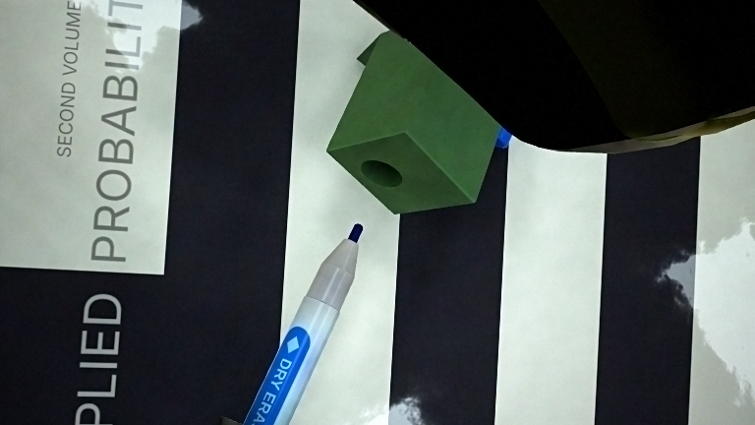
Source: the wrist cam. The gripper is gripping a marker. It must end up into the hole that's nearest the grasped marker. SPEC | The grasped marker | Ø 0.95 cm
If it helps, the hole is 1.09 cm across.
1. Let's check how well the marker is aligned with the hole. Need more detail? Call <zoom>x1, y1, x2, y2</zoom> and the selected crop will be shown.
<zoom>220, 70, 490, 340</zoom>
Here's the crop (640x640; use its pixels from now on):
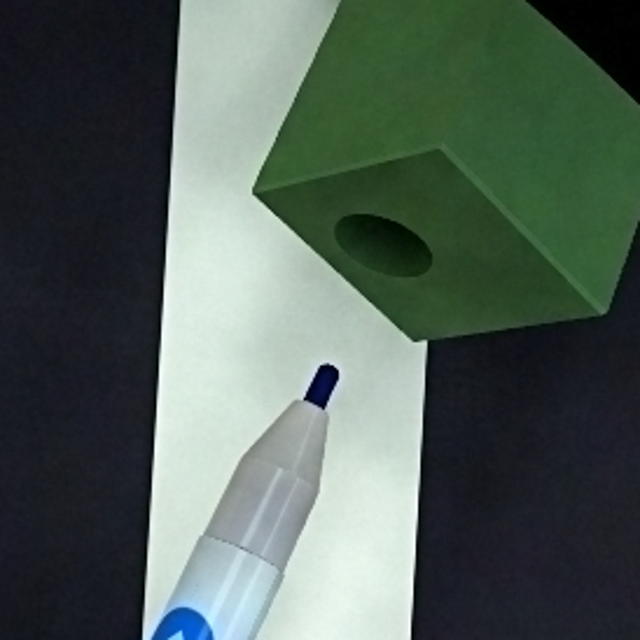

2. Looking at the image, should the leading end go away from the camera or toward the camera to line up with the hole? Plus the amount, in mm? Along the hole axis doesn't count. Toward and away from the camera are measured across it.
toward, 6.4 mm

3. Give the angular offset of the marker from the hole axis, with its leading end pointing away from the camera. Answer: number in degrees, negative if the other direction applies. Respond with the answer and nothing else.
-11

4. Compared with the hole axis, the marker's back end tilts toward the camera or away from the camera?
away

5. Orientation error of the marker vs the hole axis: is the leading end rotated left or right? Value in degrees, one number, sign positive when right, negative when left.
2

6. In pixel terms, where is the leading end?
[332, 366]

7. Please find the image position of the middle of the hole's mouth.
[383, 246]

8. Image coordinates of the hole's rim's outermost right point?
[431, 266]

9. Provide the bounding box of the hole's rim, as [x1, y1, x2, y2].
[334, 213, 432, 277]

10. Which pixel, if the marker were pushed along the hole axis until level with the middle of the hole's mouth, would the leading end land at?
[370, 274]
